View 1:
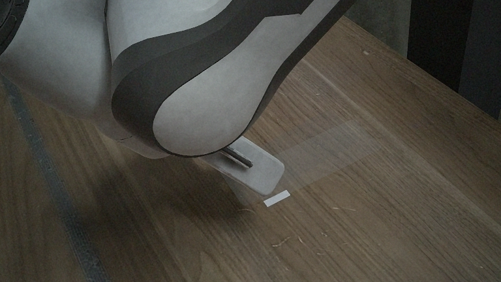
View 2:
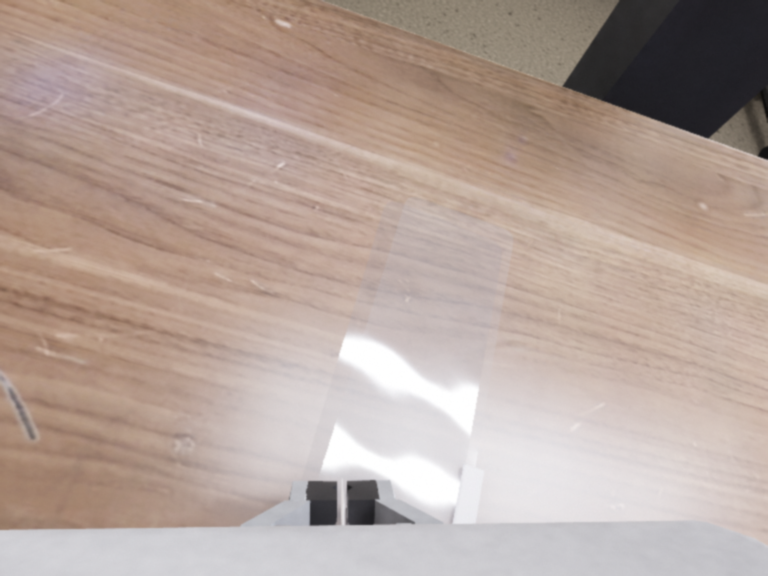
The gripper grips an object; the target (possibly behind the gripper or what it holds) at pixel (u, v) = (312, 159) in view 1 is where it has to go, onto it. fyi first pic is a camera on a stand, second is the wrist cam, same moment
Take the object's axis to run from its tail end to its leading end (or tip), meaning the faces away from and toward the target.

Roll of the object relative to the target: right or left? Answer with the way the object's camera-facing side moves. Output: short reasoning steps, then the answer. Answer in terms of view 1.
Across its leading end, its midline runs from (230, 188) to (344, 123)
Matched to the target, that would run from (229, 186) to (346, 125)
So it's rolled about 2° right
Answer: right

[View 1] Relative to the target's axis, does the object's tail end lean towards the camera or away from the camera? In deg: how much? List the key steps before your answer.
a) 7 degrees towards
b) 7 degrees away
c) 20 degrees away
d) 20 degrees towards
Leading end at (289, 155)
30 mm back along its center line: (286, 138)
If it were straight, that would be at (286, 136)
The difference has a component of 2.4 px towards the camera
At about 0.64 px/mm, that's 2.4 / 0.64 = 3.8 mm
Its tail end leans asin(3.8 / 30) = 7° that way, so its leading end points away from the camera
Answer: a

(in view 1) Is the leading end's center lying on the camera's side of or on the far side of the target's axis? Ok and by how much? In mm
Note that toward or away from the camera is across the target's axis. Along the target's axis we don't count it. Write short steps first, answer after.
View 1: leading end at (289, 155), target at (312, 159)
View 2: leading end at (409, 376), target at (434, 342)
Let g be the gap along the axis, d the offset away from view 1's camera, and s the offset to the right in view 1
s ≈ -26.1 mm
In view 1 it looks 7.0 mm out along the axis: 0.68 g + 0.73 d + 0.02 s = 7.0
In view 2 it looks 1.4 mm across the axis (right is positive): -1.0 d + 0.03 s = 1.4
Solving: g = 13.4 mm, d = -2.2 mm
Answer: camera's side, 2.2 mm

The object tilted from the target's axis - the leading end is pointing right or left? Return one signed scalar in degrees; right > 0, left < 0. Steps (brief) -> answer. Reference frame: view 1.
Leading end at (289, 155)
30 mm back along its center line: (286, 138)
If it were straight, that would be at (286, 136)
The difference has a component of 0.5 px left
At about 0.92 px/mm, that's 0.5 / 0.92 = 0.5 mm
Its tail end leans asin(0.5 / 30) = 1° that way, so its leading end points right
Answer: 1

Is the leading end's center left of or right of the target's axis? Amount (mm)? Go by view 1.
left, 26.1 mm

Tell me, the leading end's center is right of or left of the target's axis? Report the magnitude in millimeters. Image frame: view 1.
left, 26.1 mm

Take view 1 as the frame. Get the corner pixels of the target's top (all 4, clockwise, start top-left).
(241, 170), (353, 117), (385, 149), (267, 207)

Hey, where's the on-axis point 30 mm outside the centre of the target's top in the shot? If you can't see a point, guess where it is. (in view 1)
(311, 141)

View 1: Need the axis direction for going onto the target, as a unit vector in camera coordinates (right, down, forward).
[0.14, 0.71, 0.69]

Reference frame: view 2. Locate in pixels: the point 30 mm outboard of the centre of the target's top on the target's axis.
(457, 316)

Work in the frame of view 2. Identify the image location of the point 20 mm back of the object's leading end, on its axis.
(428, 366)

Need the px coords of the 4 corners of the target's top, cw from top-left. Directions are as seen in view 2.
(406, 192), (520, 233), (471, 547), (311, 497)

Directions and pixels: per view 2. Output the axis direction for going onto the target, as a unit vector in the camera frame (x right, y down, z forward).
[-0.22, 0.45, 0.87]

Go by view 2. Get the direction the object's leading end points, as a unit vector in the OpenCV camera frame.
[-0.30, 0.35, 0.89]

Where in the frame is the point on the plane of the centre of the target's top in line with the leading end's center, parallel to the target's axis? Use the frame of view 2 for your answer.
(401, 386)

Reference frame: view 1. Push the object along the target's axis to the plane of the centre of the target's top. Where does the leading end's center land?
(290, 163)
